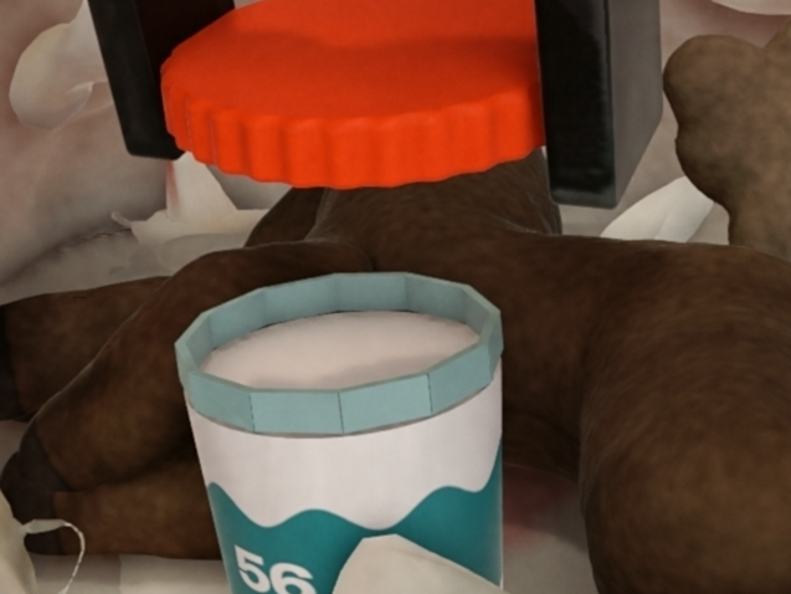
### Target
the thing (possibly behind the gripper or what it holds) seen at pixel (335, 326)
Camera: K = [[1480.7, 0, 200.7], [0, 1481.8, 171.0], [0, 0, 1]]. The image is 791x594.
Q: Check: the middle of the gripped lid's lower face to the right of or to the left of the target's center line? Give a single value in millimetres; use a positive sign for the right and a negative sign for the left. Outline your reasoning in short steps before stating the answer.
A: Bottom at (380, 100), target at (335, 326)
Gap along the axis ≈ 36.6 mm
Pushed straight on, it lands at (410, 380)
Its miss has a component of 68.6 px to the right
Scale that way ≈ 7.49 px/mm
Offset = 68.6 / 7.49 = 9.2 mm
Answer: 9.2
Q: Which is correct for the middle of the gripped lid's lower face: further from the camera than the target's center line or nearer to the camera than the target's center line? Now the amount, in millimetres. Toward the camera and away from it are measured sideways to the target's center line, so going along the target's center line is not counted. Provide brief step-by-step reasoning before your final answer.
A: Bottom at (380, 100), target at (335, 326)
Gap along the axis ≈ 36.6 mm
Pushed straight on, it lands at (410, 380)
Its miss has a component of 60.4 px nearer to the camera
Scale that way ≈ 2.83 px/mm
Offset = 60.4 / 2.83 = 21.3 mm
Answer: 21.3 mm nearer
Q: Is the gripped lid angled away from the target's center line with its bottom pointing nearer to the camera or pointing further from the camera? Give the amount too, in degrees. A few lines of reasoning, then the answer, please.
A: Bottom at (380, 100)
10 mm back along its center line: (373, 21)
If it were straight, that would be at (371, 18)
The difference has a component of 2.2 px nearer to the camera
At about 1.41 px/mm, that's 2.2 / 1.41 = 1.6 mm
Its back end leans asin(1.6 / 10) = 9° that way, so its bottom points further from the camera
Answer: 9° further
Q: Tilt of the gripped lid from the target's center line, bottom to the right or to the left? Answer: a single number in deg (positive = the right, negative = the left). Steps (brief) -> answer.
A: Bottom at (380, 100)
10 mm back along its center line: (373, 21)
If it were straight, that would be at (371, 18)
The difference has a component of 1.2 px to the right
At about 8.5 px/mm, that's 1.2 / 8.5 = 0.1 mm
Its back end leans asin(0.1 / 10) = 1° that way, so its bottom points to the left
Answer: -1
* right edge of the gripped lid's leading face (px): (599, 77)
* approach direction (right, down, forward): [0.14, 0.96, 0.25]
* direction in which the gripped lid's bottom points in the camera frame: [0.13, 0.91, 0.40]
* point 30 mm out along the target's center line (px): (310, 121)
